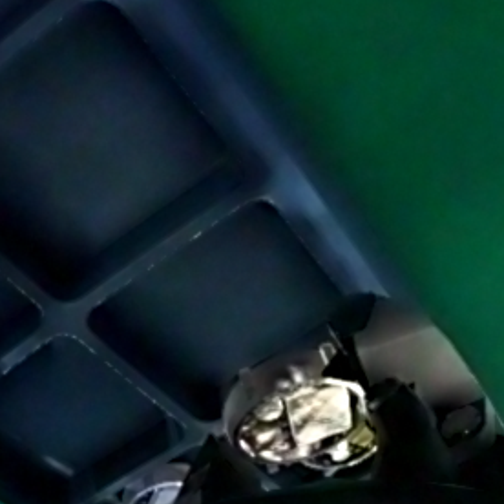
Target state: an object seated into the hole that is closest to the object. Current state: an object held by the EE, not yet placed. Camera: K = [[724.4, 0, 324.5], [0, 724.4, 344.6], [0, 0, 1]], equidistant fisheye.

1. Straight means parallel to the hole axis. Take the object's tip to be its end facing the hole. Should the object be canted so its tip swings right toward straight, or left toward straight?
Right
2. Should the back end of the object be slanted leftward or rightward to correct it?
It should be slanted leftward.
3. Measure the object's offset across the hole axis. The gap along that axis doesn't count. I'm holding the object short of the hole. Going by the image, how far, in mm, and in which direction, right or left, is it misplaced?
10.7 mm, right
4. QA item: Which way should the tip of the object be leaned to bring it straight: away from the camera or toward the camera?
The tip should be leaned 8.2° away from the camera.
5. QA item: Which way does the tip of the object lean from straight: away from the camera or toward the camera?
The tip leans 8.2° toward the camera.
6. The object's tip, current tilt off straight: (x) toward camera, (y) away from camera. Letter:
x
